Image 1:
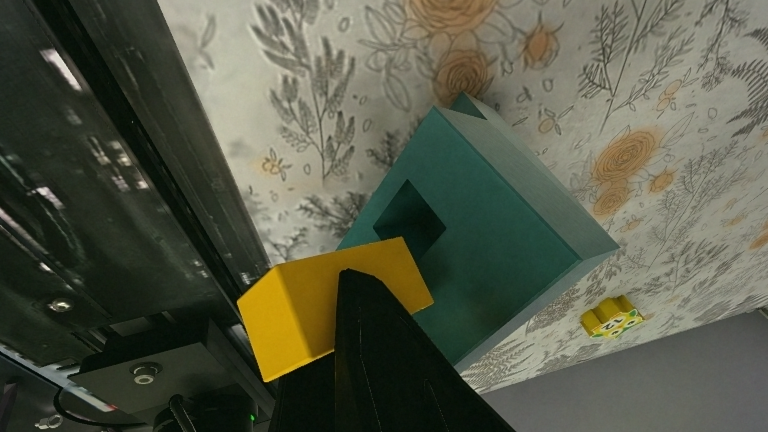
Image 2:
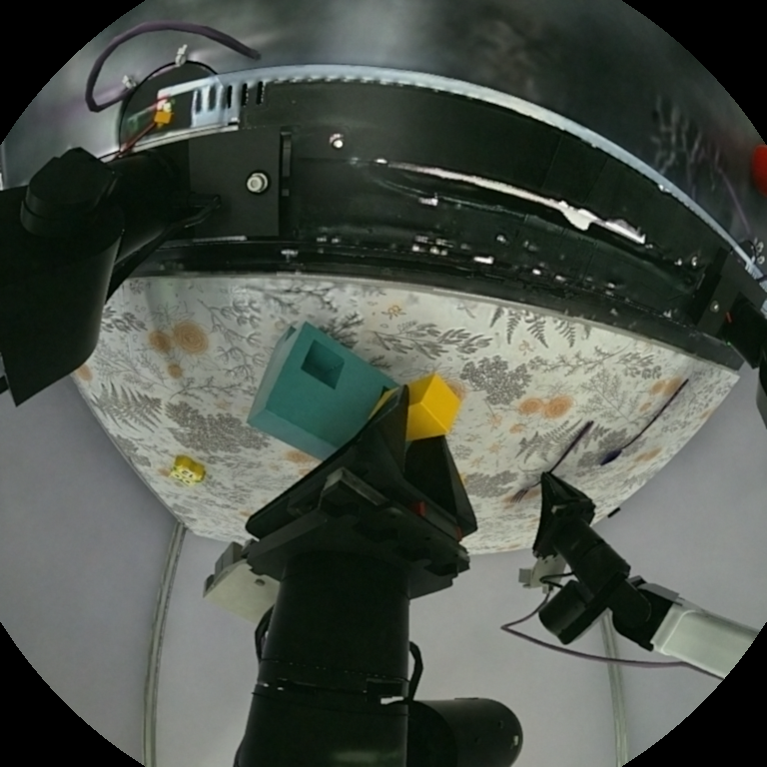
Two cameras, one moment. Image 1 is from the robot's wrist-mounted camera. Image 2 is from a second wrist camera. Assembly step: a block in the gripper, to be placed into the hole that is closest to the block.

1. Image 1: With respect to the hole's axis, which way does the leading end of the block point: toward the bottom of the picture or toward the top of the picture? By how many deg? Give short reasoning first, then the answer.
Leading end at (394, 282)
50 mm back along its center line: (269, 326)
If it were straight, that would be at (265, 312)
The difference has a component of 14.7 px toward the bottom of the picture
At about 3.88 px/mm, that's 14.7 / 3.88 = 3.8 mm
Its rear end leans asin(3.8 / 50) = 4° that way, so its leading end points toward the top of the picture
Final answer: 4 degrees up

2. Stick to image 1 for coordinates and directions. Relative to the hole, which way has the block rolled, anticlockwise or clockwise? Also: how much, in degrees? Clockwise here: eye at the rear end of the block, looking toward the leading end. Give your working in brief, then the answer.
Across its leading end, its midline runs from (380, 251) to (409, 315)
Matched to the hole, that would run from (375, 256) to (414, 311)
So it's rolled about 15° clockwise
Final answer: 15 degrees clockwise

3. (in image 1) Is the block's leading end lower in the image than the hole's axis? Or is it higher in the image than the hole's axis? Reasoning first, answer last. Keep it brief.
Leading end at (394, 282), hole at (406, 227)
Gap along the axis ≈ 11.9 mm
Pushed straight in, it lands at (415, 277)
Its miss has a component of 51.2 px toward the bottom of the picture
Scale that way ≈ 2.64 px/mm
Offset = 51.2 / 2.64 = 19.4 mm
Final answer: lower

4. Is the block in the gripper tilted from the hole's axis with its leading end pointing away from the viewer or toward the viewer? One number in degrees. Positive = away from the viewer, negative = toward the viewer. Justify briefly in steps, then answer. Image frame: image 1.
If it were straight, the block would be seen about 44° from end-on
It's seen about 44° from end-on
Its rear end leans 44 - 44 = 0°
Final answer: 0

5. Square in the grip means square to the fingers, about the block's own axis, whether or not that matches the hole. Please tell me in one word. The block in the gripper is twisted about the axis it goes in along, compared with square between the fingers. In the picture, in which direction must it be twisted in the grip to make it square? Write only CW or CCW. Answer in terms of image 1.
CCW

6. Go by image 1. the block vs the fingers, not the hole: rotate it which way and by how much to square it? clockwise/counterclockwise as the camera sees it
counterclockwise, 3°

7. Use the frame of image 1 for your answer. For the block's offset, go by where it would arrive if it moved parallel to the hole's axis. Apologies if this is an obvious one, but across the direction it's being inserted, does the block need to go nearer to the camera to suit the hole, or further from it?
further

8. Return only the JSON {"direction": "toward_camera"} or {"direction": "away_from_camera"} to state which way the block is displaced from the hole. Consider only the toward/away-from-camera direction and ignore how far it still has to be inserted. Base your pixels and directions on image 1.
{"direction": "toward_camera"}

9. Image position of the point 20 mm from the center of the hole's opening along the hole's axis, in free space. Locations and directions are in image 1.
(368, 230)

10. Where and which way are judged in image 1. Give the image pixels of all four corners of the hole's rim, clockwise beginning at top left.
(407, 178), (447, 228), (405, 276), (372, 227)

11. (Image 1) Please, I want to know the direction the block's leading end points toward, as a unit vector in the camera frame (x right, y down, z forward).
[0.67, -0.10, 0.73]

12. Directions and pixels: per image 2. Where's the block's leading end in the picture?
(389, 417)

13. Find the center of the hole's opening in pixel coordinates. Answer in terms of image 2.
(393, 408)

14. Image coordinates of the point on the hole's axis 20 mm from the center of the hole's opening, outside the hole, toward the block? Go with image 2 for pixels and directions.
(411, 401)

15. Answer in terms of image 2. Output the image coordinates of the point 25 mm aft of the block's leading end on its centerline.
(413, 411)

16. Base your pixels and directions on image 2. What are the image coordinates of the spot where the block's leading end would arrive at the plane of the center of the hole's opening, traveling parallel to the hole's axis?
(378, 421)

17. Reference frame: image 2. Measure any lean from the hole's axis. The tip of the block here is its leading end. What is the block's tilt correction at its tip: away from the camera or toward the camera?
The tip needs 4° toward the camera.

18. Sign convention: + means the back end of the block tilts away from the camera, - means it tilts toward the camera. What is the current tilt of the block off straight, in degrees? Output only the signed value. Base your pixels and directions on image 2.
-4
